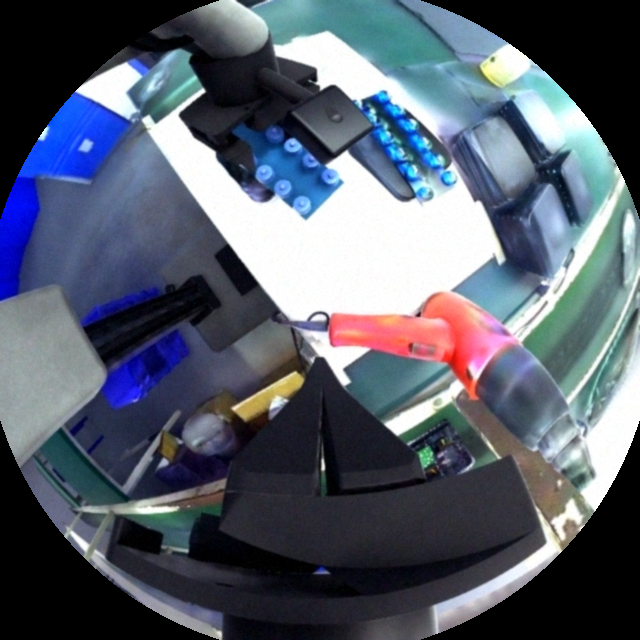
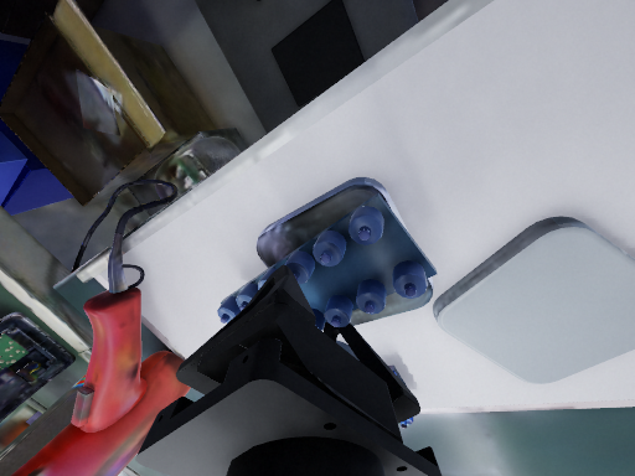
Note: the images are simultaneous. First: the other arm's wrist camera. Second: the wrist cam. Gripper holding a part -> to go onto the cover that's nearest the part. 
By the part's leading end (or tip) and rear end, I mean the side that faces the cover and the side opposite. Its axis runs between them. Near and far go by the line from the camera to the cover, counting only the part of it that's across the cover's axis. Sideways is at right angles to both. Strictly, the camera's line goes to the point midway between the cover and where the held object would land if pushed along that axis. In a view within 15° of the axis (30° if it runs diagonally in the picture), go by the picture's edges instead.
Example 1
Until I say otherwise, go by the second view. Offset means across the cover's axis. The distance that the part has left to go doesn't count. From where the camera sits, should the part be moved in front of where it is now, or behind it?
in front

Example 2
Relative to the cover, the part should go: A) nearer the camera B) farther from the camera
A

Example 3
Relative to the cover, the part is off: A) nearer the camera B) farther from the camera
B

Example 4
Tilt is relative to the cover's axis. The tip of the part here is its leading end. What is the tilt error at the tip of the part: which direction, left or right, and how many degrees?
Right, 2°

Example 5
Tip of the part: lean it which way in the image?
Left

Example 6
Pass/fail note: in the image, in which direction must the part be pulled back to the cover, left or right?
Right

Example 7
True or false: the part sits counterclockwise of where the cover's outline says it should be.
True.
